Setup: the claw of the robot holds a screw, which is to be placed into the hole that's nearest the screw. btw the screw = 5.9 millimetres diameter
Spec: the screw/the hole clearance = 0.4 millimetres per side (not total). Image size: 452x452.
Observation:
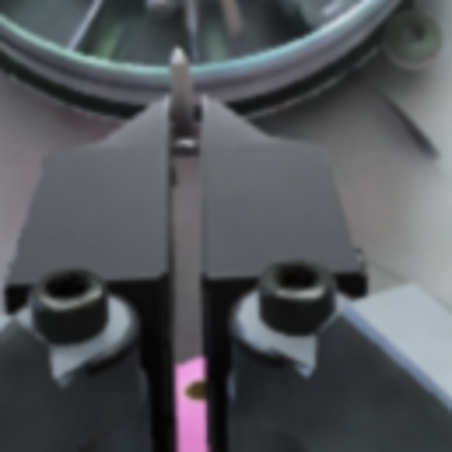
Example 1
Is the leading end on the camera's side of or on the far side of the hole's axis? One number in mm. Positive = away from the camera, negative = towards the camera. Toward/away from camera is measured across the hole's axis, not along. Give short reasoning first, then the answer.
Leading end at (187,160), hole at (208,389)
Gap along the axis ≈ 34.5 mm
Pushed straight in, it lands at (208,410)
Its miss has a component of 20.5 px towards the camera
Scale that way ≈ 3.31 px/mm
Offset = 20.5 / 3.31 = 6.2 mm
Final answer: -6.2

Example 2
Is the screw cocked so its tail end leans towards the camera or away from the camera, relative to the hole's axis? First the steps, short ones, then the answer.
If it were straight, the screw would be seen about 78° from end-on
It's seen about 89° from end-on
Its tail end leans 89 - 78 = 11° away from the camera, so its leading end points towards the camera
Final answer: Away

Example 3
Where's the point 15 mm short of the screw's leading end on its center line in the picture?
(178,50)

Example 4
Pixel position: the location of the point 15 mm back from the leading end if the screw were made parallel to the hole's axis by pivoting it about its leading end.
(178,51)

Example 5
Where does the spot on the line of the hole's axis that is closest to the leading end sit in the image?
(188,150)
